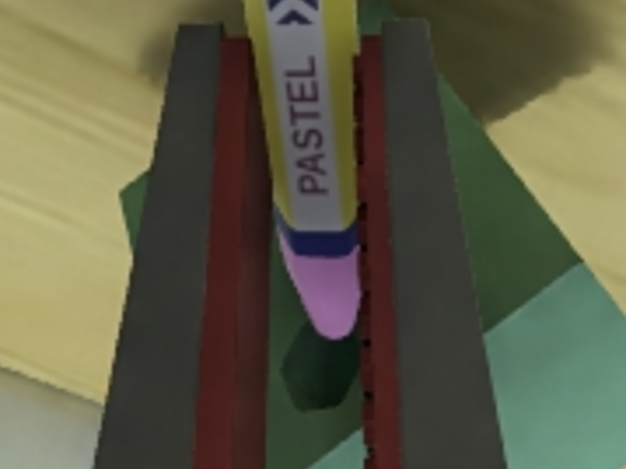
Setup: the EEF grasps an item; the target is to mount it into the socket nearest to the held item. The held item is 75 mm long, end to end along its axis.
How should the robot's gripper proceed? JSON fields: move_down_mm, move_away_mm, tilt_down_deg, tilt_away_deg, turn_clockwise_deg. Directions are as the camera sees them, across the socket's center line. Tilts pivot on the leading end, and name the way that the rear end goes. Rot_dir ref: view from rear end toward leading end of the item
{"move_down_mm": 4.9, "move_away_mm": 0.8, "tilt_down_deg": 23, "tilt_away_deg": 14, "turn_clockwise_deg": 0}
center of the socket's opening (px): [320, 362]
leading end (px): [334, 322]
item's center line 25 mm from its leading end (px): [319, 187]
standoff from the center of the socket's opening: 0.33 cm
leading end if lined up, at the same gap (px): [308, 351]
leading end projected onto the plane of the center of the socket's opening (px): [346, 333]
